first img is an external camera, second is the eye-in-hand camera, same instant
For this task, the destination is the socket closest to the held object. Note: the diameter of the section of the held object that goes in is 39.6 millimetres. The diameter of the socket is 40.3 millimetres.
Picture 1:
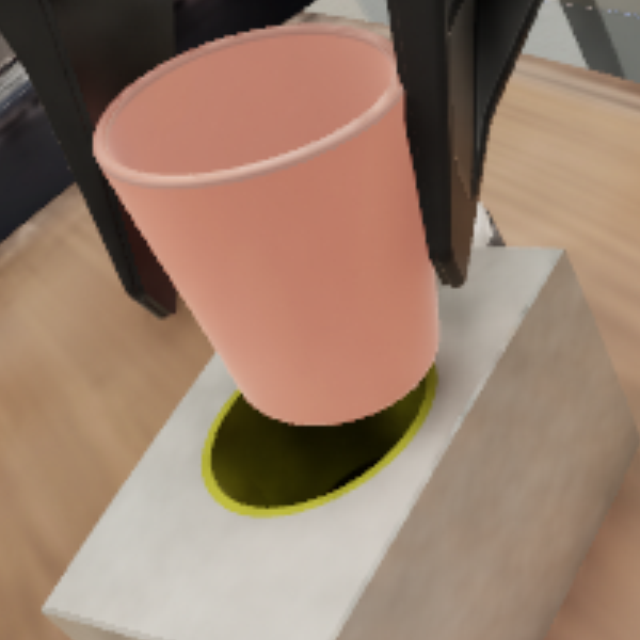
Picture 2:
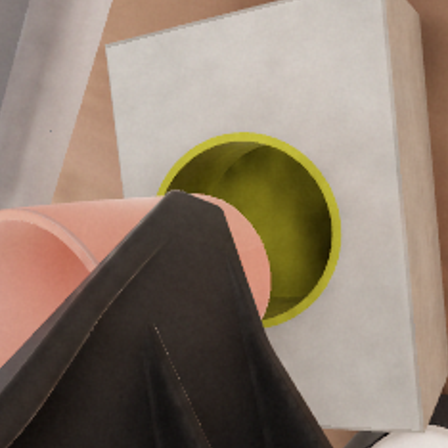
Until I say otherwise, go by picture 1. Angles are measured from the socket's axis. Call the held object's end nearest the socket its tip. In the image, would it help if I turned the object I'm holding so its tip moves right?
Yes

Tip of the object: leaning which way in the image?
Left

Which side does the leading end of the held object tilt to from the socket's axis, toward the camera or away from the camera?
Away
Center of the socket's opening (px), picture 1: [314, 414]
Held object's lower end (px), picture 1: [339, 360]
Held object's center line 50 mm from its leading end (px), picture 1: [251, 100]
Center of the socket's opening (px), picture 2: [239, 233]
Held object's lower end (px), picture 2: [208, 268]
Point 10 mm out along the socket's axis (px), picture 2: [222, 238]
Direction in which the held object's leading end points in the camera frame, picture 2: [0.66, -0.23, 0.72]
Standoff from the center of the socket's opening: 6.7 mm
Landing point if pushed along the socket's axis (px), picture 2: [219, 264]
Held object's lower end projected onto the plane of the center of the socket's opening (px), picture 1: [358, 388]

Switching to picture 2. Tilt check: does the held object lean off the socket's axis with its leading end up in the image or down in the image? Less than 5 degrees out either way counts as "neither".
neither
